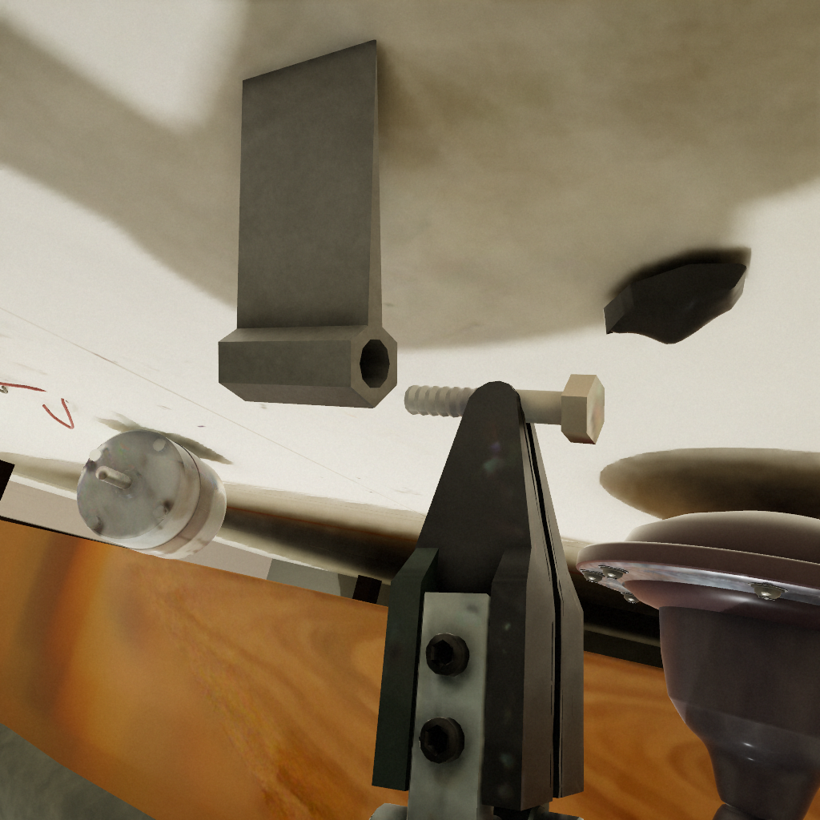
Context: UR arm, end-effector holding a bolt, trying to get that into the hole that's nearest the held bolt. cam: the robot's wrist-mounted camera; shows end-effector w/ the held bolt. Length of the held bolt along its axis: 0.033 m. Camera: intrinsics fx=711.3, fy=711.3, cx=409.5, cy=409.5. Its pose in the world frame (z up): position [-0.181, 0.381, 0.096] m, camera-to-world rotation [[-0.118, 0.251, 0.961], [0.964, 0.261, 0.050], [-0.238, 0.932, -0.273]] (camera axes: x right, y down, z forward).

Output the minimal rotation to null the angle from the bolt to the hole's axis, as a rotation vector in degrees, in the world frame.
[1, 1, 4]
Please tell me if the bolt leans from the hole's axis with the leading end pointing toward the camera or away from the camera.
Toward
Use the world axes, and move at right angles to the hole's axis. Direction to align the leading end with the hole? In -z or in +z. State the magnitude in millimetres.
-z, 5.9 mm
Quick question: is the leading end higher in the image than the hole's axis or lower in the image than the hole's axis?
Lower
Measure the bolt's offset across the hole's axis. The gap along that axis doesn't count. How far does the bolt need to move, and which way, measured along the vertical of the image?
6.3 mm toward the top
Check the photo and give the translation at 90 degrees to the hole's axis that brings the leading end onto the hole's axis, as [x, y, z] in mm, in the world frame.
[-1.8, -1.5, -5.9]
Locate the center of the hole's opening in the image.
x=375, y=363
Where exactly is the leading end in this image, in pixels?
x=410, y=399
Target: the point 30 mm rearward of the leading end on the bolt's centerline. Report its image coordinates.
x=574, y=408
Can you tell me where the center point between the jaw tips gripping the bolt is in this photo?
x=502, y=380
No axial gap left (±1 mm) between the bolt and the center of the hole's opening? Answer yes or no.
No
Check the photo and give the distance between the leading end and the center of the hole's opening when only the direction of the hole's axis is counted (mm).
8.3 mm
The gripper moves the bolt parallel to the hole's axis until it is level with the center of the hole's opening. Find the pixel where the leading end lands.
x=374, y=397
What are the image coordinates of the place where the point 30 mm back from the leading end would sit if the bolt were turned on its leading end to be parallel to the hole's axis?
x=569, y=406
